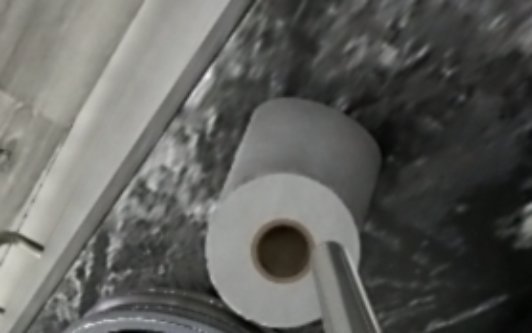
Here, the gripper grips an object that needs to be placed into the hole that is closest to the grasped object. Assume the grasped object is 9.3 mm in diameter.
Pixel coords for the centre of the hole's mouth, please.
(283, 251)
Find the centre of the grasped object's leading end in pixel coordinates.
(329, 261)
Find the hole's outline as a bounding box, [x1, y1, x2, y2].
[256, 224, 310, 278]
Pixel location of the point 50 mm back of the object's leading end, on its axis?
(344, 306)
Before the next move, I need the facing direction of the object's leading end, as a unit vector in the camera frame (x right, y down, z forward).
[-0.06, -0.31, 0.95]
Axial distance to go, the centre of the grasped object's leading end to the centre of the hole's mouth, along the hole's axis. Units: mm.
Hard to tell when looking along the axis: about 0 to 20 mm. A look from the side would settle it.
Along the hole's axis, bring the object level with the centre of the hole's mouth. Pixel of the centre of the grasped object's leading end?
(327, 255)
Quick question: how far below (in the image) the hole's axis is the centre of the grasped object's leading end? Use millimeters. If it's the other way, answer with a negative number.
1.1
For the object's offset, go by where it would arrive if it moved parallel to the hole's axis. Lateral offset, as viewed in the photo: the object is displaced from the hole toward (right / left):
Right
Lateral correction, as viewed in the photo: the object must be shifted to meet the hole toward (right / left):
Left
